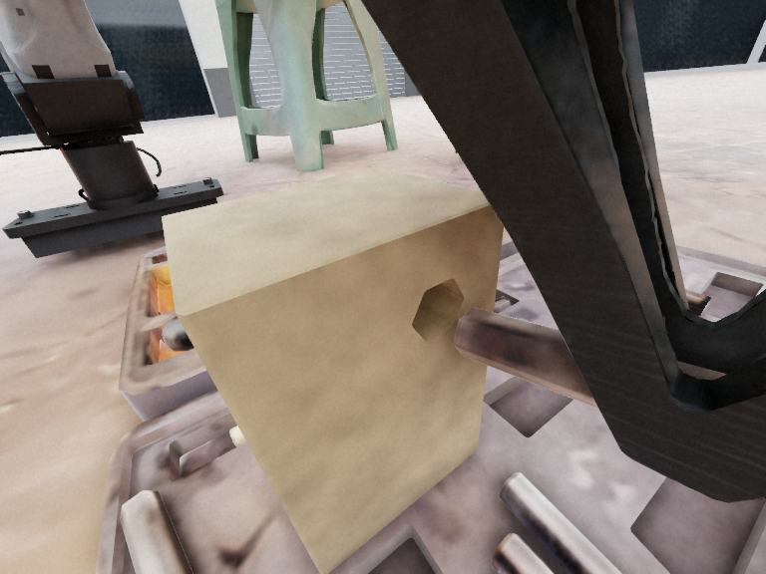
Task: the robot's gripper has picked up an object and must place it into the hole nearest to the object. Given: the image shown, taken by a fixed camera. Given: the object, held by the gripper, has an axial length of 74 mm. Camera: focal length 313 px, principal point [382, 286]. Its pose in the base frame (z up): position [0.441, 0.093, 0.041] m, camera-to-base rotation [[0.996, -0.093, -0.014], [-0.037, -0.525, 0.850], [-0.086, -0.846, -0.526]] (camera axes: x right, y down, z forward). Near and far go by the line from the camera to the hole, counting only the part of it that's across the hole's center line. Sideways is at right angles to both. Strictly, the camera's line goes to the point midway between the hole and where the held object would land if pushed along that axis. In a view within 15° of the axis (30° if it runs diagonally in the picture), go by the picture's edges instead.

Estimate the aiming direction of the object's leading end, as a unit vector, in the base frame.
[-0.70, 0.70, -0.12]
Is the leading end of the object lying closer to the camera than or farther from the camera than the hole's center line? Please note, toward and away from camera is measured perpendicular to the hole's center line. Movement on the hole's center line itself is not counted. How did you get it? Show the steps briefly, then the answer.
Leading end at [464, 330], hole at [439, 310]
Gap along the axis ≈ 3.5 mm
Pushed straight in, it lands at [453, 322]
Its miss has a component of 18.7 px farther from the camera
Scale that way ≈ 2.57 px/mm
Offset = 18.7 / 2.57 = 7.3 mm
Answer: farther
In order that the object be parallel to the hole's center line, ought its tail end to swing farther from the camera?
no
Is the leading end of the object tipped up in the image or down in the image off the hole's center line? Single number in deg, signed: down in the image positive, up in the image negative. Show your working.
Leading end at [464, 330]
20 mm back along its center line: [562, 362]
If it were straight, that would be at [547, 386]
The difference has a component of 28.3 px up in the image
At about 5.54 px/mm, that's 28.3 / 5.54 = 5.1 mm
Its tail end leans asin(5.1 / 20) = 15° that way, so its leading end points down in the image
Answer: 15
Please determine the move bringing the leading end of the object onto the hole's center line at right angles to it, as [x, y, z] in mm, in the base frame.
[-3.9, -2.4, 5.7]
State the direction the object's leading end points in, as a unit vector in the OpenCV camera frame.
[-0.71, -0.20, 0.67]
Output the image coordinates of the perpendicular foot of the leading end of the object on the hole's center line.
[450, 318]
